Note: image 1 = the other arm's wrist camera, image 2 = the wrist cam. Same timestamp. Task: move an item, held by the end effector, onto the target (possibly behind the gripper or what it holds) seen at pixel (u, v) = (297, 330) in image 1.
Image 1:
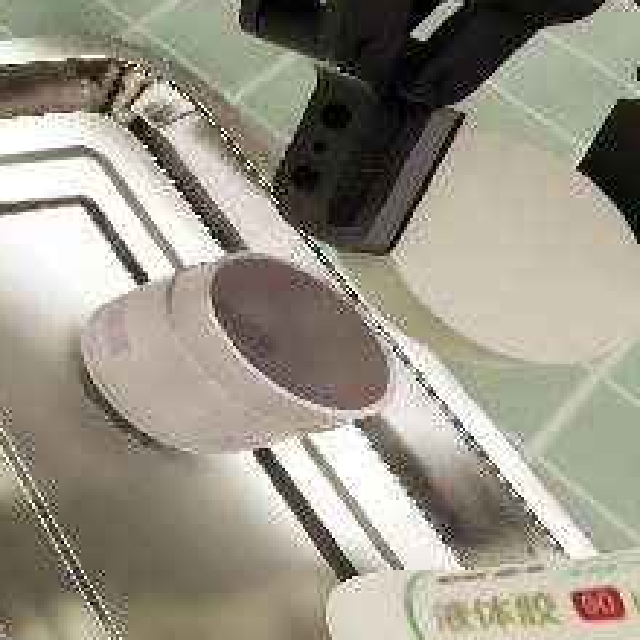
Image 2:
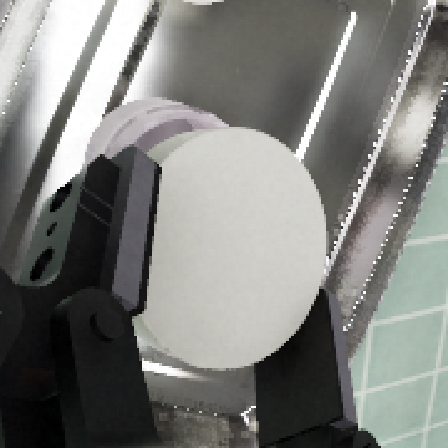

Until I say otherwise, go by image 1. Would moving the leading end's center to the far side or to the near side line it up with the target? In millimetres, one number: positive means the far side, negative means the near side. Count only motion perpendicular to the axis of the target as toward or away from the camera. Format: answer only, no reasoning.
-6
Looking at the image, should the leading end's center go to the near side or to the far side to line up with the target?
Near side
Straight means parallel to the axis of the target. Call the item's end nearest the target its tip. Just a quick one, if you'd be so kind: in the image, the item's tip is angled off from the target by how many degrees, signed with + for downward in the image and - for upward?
-14°
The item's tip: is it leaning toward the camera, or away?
away
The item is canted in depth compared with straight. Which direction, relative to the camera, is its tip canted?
Away from the camera
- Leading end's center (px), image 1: (455, 250)
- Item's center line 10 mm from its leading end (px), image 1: (505, 245)
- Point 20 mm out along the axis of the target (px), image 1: (376, 304)
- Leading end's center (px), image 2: (209, 246)
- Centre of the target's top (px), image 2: (184, 190)
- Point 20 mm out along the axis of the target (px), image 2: (209, 207)
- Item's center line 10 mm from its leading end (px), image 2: (235, 250)
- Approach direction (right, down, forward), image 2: [-0.37, -0.08, 0.93]
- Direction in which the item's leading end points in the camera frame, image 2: [-0.58, 0.11, 0.81]
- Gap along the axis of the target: 39 mm
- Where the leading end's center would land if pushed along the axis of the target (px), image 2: (161, 204)
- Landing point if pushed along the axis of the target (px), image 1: (296, 306)
